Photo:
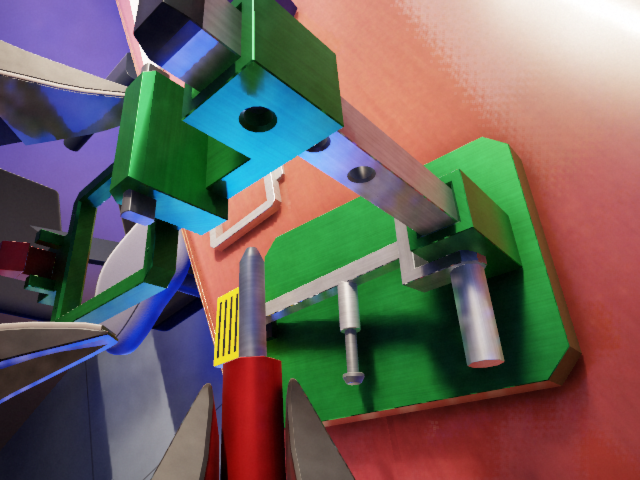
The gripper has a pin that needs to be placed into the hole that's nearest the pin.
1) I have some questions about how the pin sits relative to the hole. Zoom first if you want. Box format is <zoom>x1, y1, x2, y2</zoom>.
<zoom>70, 0, 450, 380</zoom>
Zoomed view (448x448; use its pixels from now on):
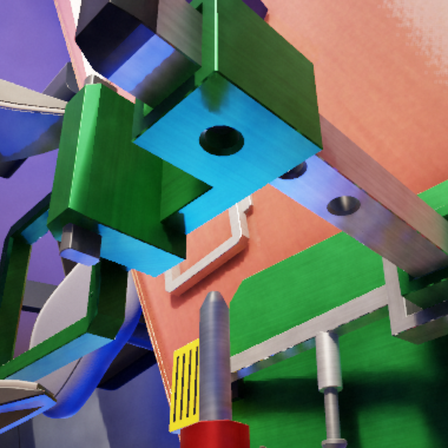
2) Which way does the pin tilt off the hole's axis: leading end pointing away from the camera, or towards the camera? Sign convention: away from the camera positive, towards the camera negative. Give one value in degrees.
5
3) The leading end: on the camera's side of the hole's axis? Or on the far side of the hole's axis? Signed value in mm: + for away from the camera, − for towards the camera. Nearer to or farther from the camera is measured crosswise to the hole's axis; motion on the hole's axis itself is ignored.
22.7
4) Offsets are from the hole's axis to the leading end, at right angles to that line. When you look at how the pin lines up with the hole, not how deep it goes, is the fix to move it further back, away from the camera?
No
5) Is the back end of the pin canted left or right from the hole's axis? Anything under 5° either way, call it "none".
none
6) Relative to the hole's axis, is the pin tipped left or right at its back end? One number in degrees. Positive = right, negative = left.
0
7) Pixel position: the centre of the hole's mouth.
[221, 140]
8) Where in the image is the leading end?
[214, 293]
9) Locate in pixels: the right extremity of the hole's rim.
[240, 140]
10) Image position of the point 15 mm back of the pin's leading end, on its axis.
[214, 359]
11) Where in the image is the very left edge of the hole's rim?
[203, 140]
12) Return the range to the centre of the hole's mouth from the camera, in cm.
11.3 cm
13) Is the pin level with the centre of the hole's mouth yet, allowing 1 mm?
No
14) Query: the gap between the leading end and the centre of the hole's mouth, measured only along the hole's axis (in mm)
21.0
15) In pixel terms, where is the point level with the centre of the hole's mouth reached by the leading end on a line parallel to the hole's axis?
[213, 209]
